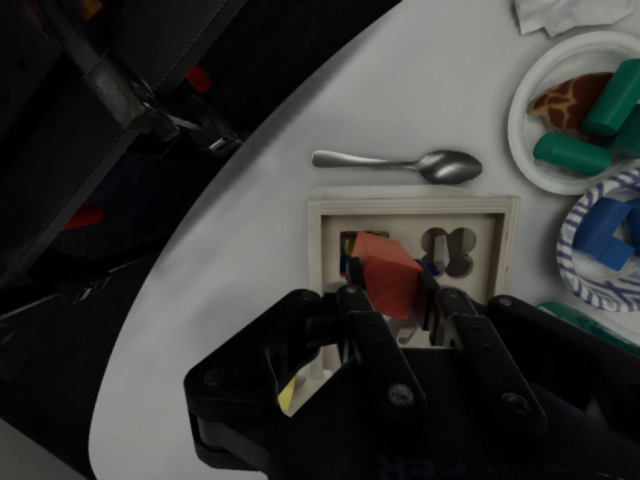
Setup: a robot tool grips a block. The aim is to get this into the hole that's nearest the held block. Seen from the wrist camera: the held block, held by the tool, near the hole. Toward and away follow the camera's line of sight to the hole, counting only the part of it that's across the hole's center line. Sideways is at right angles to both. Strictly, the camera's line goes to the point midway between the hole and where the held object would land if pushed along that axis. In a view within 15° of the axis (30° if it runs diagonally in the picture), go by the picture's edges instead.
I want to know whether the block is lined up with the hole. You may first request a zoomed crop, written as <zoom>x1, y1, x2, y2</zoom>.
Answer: <zoom>340, 200, 450, 310</zoom>
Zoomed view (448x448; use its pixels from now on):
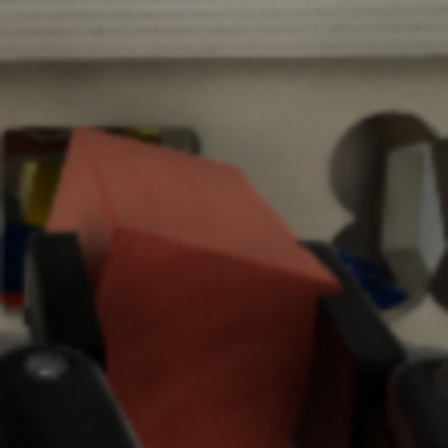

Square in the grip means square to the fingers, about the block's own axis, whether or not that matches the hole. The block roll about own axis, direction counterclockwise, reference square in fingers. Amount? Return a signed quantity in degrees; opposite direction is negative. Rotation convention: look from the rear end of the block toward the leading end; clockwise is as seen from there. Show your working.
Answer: Across its leading end, its midline runs from (51, 203) to (214, 244)
Square in the fingers, that would run from (49, 221) to (217, 226)
So it's rolled about 13° clockwise
=> -13

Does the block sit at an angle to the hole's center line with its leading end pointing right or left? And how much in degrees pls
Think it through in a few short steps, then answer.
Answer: Leading end at (133, 224)
50 mm back along its center line: (181, 332)
If it were straight, that would be at (187, 331)
The difference has a component of 5.9 px left
At about 7.71 px/mm, that's 5.9 / 7.71 = 0.8 mm
Its rear end leans asin(0.8 / 50) = 1° that way, so its leading end points right
=> right, 1°

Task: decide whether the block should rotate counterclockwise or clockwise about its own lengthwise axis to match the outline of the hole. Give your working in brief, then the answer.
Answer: Across its leading end, its midline runs from (51, 203) to (214, 244)
Matched to the hole, that would run from (48, 223) to (217, 224)
So it's rolled about 14° clockwise
=> counterclockwise
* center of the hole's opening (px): (96, 223)
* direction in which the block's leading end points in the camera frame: [0.04, -0.24, 0.97]
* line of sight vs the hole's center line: 18°
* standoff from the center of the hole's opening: 8.7 mm
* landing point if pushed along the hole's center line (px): (126, 210)
